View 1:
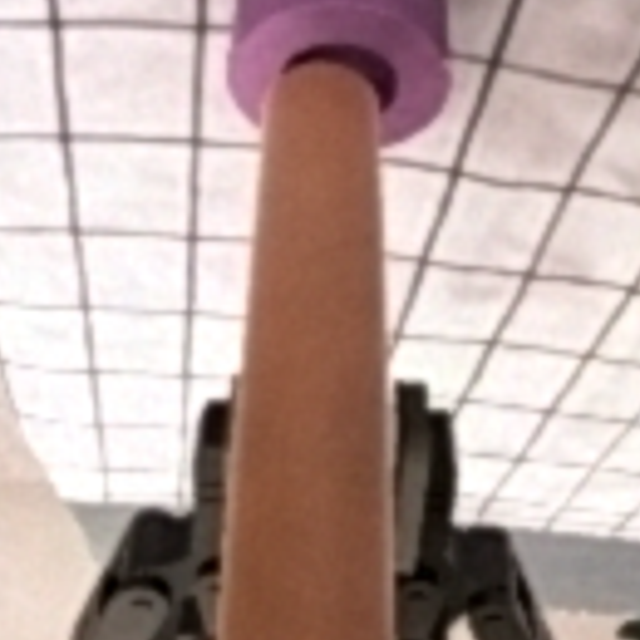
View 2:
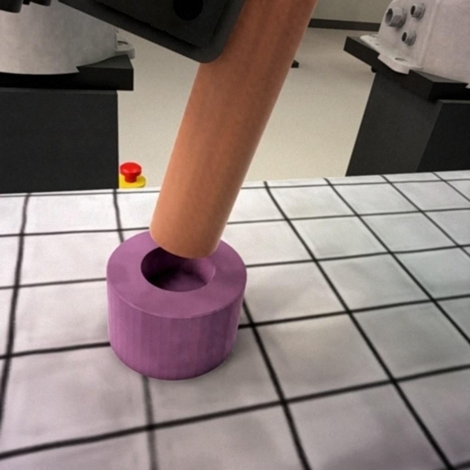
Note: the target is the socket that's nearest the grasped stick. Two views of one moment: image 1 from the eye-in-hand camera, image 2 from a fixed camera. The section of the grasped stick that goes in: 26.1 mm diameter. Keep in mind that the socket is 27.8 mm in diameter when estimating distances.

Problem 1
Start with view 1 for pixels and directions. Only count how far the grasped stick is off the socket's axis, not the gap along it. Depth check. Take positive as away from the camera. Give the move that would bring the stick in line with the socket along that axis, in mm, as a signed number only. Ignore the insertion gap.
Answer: +2.1

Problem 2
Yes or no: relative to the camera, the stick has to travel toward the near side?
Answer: No

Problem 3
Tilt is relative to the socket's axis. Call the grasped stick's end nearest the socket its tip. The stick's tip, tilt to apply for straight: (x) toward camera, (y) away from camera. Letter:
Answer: x

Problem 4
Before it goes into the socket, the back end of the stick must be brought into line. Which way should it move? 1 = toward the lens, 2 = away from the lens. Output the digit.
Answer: 2

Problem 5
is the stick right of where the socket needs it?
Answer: no

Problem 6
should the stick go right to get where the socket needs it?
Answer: yes
